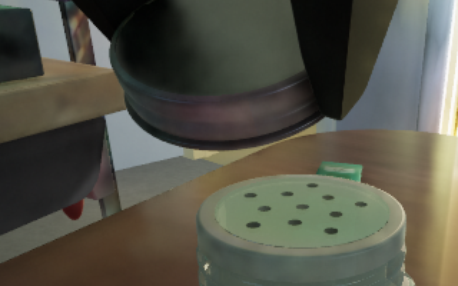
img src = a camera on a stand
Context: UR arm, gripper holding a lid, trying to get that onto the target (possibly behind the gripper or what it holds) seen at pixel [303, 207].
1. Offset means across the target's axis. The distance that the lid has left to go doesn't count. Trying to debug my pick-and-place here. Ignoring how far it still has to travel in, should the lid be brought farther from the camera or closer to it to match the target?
Closer
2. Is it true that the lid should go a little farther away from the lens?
No
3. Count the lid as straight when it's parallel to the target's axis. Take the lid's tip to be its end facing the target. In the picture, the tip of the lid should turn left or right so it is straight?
left
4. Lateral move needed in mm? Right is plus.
10.9 mm
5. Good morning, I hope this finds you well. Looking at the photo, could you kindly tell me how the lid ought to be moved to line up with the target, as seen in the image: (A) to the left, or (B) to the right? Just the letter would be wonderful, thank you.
B
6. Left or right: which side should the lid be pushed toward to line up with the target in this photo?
right
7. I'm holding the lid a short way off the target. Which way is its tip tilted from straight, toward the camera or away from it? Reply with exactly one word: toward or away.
away
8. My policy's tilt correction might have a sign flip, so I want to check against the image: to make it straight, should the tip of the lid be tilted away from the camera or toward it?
The tip should be tilted toward the camera.
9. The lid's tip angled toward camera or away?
away
